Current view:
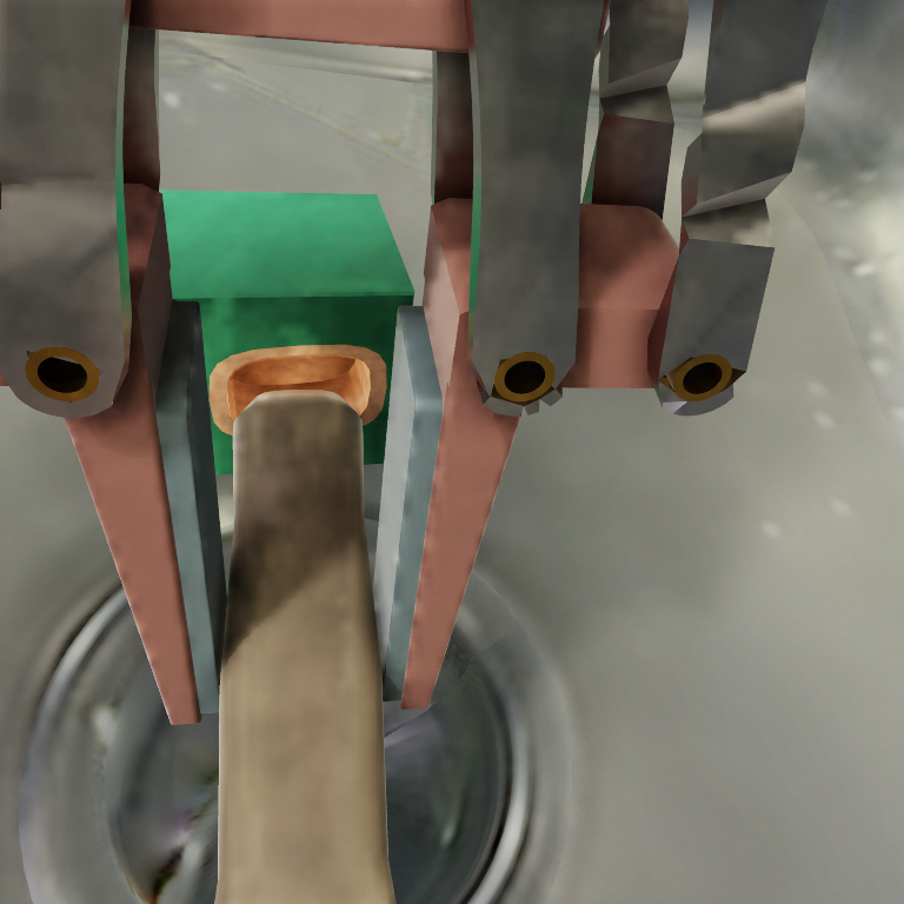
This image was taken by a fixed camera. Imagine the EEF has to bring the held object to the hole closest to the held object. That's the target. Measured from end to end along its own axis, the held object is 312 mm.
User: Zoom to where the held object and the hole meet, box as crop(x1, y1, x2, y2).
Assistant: crop(50, 170, 550, 670)
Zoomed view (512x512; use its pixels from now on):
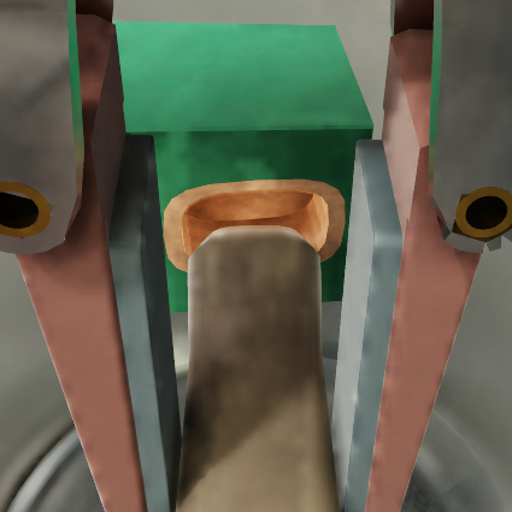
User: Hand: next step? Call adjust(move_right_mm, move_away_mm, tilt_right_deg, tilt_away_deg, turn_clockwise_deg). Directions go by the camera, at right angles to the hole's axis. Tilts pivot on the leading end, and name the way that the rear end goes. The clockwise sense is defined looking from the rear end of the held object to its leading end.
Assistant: adjust(0.8, -2.8, 6, 4, 0)
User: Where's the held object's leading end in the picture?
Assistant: (255, 245)
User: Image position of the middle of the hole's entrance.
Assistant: (256, 229)
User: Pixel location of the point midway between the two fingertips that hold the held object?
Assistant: (258, 490)
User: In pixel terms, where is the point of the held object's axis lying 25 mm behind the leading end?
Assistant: (256, 332)
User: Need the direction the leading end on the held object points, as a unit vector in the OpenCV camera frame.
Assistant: [-0.14, -0.64, 0.75]
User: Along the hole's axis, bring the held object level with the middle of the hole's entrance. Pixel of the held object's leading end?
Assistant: (254, 240)
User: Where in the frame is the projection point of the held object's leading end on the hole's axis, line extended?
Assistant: (257, 234)
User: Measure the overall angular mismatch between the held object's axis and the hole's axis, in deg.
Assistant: 7
